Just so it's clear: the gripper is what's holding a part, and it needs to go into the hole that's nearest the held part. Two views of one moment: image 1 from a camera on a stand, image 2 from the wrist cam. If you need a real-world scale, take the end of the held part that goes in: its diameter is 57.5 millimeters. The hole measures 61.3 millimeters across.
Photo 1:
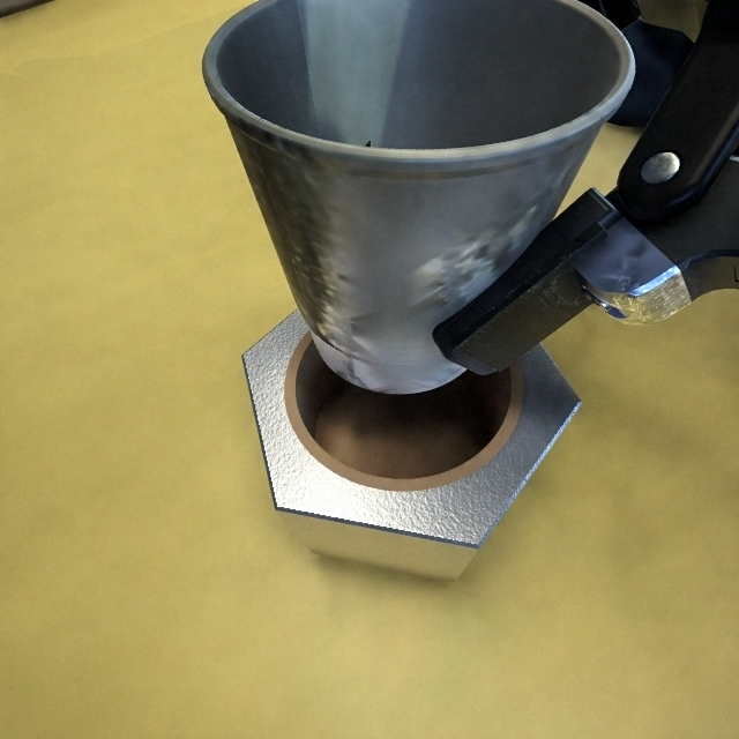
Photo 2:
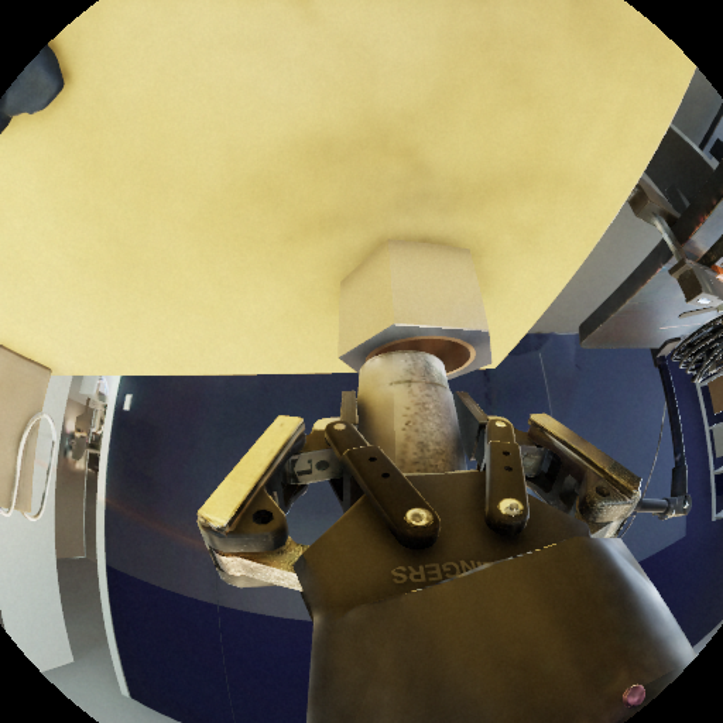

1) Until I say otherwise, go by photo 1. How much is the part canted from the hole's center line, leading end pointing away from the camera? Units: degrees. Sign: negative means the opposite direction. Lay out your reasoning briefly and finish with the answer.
If it were straight, the part would be seen about 38° from end-on
It's seen about 39° from end-on
Its tail end leans 39 - 38 = 1° away from the camera, so its leading end points towards the camera
So: -1
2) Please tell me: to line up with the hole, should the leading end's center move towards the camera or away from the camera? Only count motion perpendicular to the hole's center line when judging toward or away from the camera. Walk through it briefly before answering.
Photo 1: leading end at (397, 326), hole at (401, 376)
Photo 2: leading end at (401, 368), hole at (420, 361)
Let g be the gap along the axis, d the offset away from photo 1's camera, and s the offset to the right in photo 1
s ≈ -1.2 mm
In photo 1 it looks 14.6 mm out along the axis: 0.53 g + 0.85 d + 0.01 s = 14.6
In photo 2 it looks 3.2 mm out along the axis: 0.93 g - 0.23 d - 0.29 s = 3.2
Solving: g = 6.3 mm, d = 13.2 mm
So: towards
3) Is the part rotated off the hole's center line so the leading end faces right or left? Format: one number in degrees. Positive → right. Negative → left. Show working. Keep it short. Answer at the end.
Leading end at (397, 326)
50 mm back along its center line: (407, 164)
If it were straight, that would be at (396, 167)
The difference has a component of 11.0 px right
At about 5.1 px/mm, that's 11.0 / 5.1 = 2.2 mm
Its tail end leans asin(2.2 / 50) = 3° that way, so its leading end points left
So: -3
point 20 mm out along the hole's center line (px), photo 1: (402, 334)
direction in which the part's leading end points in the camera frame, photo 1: [0.01, 0.56, 0.83]
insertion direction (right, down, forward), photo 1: [0.06, 0.54, 0.84]
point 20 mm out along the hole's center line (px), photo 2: (423, 393)
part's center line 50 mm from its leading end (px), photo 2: (406, 456)
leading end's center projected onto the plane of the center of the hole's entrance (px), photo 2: (401, 358)
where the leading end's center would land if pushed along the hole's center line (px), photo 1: (397, 339)
